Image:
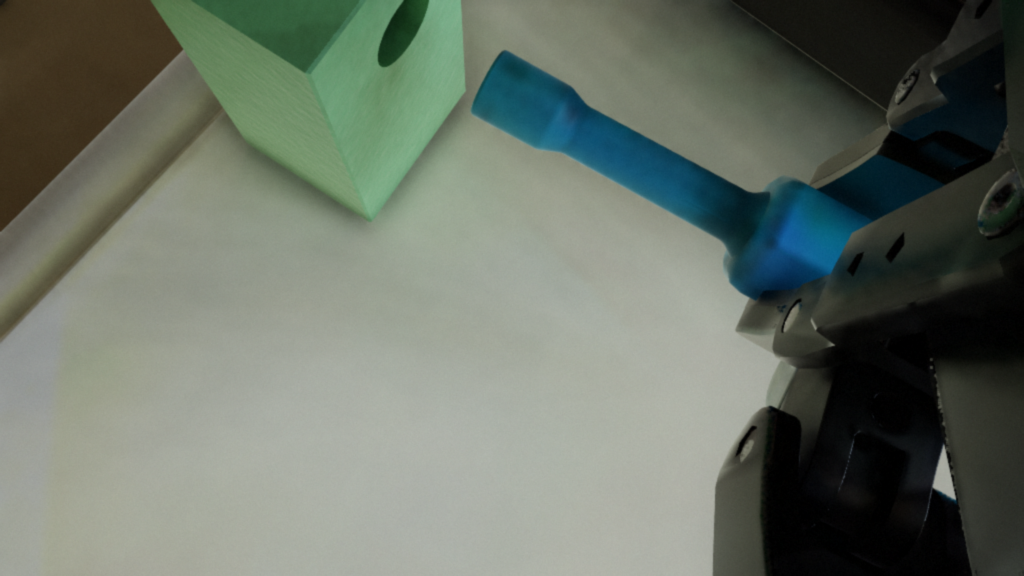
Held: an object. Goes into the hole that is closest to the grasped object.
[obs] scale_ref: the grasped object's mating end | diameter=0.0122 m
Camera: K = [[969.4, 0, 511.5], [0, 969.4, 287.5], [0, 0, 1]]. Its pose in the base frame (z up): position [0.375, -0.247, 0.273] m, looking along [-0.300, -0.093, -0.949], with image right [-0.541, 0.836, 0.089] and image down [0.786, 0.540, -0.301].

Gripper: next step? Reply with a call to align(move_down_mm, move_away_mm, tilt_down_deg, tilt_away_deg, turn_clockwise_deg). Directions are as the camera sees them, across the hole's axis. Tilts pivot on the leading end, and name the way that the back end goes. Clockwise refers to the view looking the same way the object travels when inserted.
align(-0.3, -1.6, 3, -7, 0)
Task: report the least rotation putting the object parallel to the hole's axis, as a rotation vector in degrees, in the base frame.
[5, 0, -6]
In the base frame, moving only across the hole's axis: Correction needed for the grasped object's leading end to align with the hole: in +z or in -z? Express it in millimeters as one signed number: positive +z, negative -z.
2
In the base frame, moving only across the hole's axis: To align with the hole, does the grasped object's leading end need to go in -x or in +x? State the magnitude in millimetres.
0 mm
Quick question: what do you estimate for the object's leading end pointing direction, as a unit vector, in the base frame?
[0.10, -0.99, 0.09]
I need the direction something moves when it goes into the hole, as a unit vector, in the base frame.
[0.00, -1.00, 0.00]
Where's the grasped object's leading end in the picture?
(486, 81)
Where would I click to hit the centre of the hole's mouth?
(403, 27)
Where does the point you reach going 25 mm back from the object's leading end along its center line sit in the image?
(616, 153)
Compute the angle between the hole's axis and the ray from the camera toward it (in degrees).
71
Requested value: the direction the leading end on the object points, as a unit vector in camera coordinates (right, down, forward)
[-0.88, -0.48, -0.02]
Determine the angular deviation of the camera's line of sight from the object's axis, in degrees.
84
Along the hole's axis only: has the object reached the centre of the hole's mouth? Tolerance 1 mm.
No
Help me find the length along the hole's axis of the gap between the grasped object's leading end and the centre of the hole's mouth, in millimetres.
16
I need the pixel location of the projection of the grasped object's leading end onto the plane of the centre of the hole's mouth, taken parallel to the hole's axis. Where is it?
(405, 30)
